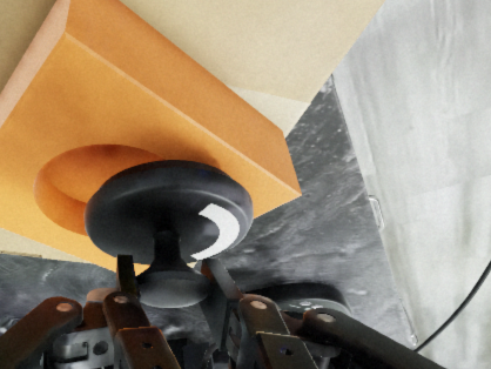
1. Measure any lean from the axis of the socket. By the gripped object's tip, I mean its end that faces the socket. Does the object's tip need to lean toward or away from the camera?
It needs to lean away from the camera.
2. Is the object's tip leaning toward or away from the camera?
It's leaning toward the camera.
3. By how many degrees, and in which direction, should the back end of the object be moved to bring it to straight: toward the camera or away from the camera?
3°, toward the camera
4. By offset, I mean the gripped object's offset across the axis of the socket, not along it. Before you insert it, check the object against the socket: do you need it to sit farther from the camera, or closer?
Farther
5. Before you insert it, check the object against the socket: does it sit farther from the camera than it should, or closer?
Closer
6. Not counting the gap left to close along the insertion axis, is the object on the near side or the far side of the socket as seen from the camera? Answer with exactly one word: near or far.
near
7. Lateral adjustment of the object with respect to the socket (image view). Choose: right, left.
Left
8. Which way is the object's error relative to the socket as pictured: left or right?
Right
